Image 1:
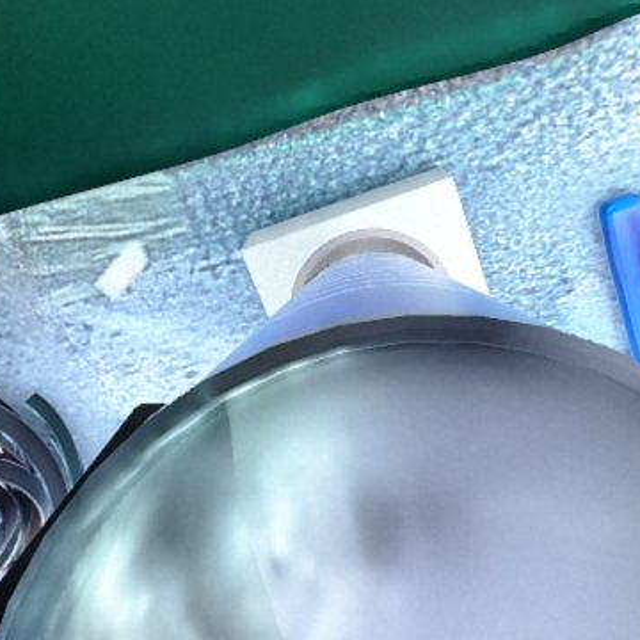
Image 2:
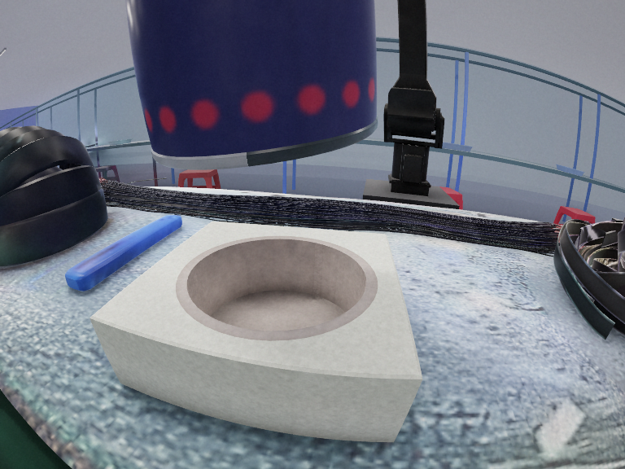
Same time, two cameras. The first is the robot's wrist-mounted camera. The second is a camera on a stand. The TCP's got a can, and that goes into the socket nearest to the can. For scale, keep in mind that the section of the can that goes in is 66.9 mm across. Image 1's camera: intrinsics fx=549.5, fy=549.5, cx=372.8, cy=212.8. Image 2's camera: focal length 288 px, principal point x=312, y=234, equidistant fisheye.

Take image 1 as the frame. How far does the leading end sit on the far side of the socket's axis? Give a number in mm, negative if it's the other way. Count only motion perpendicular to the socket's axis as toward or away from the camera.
-8
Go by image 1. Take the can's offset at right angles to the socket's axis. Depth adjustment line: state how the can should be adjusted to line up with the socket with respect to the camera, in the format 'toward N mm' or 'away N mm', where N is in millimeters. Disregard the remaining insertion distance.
away 8 mm
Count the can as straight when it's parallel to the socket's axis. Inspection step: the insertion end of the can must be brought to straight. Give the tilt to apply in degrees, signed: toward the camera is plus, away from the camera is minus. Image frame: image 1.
15°
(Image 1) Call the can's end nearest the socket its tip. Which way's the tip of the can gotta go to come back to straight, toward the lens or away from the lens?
Toward
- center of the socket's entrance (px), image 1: x=373, y=307
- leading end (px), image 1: x=376, y=342
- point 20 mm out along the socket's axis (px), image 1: x=375, y=325
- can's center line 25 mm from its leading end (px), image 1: x=378, y=357
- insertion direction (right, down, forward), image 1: [-0.05, -0.22, 0.97]
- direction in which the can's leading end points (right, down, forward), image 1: [-0.02, 0.04, 1.00]
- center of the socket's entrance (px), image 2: x=276, y=272
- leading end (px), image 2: x=263, y=127
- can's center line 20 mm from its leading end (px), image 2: x=256, y=62
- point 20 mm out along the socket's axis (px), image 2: x=275, y=222
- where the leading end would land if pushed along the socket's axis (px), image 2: x=266, y=282
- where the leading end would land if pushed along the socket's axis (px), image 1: x=370, y=291
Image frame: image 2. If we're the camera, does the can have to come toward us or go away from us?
away from us
